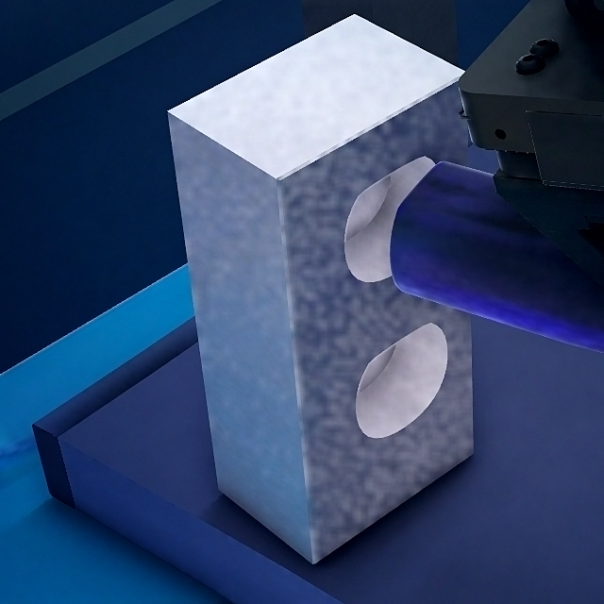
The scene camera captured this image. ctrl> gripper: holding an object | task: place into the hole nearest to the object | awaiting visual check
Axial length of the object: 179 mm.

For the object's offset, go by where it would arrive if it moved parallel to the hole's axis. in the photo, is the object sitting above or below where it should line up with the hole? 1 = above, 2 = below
1
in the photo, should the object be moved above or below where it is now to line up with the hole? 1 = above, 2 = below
2
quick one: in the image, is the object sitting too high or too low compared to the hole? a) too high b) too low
a
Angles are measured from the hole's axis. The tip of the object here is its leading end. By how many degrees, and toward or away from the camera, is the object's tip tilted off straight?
10.9 degrees, toward the camera.
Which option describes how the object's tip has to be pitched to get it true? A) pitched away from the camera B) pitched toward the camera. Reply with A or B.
A
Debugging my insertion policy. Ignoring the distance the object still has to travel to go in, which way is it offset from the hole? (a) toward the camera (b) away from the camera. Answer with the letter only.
b
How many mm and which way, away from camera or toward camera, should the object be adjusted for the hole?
2 mm toward the camera.
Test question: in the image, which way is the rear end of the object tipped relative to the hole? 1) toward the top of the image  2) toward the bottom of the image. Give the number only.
1
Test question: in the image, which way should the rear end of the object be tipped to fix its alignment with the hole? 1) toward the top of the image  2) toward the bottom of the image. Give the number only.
2
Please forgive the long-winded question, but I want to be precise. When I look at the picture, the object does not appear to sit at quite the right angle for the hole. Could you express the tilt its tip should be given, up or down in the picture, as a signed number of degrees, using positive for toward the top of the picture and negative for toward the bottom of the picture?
+13.4°
